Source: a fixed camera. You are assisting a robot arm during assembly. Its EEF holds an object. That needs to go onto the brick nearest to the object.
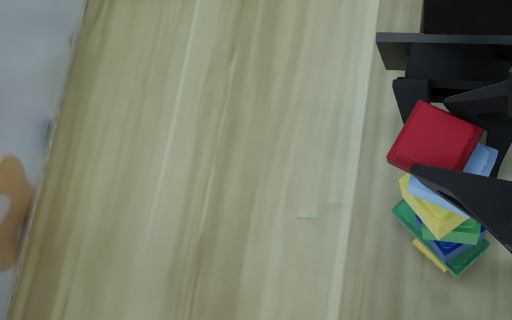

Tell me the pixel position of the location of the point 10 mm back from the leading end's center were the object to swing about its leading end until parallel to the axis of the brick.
[434, 142]

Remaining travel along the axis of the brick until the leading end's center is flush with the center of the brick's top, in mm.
4.2 mm

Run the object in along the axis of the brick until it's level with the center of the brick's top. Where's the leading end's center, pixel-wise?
[434, 151]

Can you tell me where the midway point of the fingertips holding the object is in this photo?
[432, 140]

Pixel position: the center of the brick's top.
[452, 164]

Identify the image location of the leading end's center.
[434, 149]

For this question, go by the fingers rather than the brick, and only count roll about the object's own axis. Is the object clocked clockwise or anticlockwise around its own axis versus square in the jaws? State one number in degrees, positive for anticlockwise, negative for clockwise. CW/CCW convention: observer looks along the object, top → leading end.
1

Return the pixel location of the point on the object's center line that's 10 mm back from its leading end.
[434, 142]

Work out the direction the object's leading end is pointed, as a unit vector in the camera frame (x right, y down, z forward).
[0.27, 0.30, 0.92]

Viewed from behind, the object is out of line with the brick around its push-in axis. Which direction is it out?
Clockwise

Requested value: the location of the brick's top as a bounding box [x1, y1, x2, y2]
[413, 129, 492, 201]

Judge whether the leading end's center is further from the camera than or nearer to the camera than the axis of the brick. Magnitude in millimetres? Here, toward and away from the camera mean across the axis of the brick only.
further, 6.3 mm

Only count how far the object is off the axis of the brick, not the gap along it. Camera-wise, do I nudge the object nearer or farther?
nearer
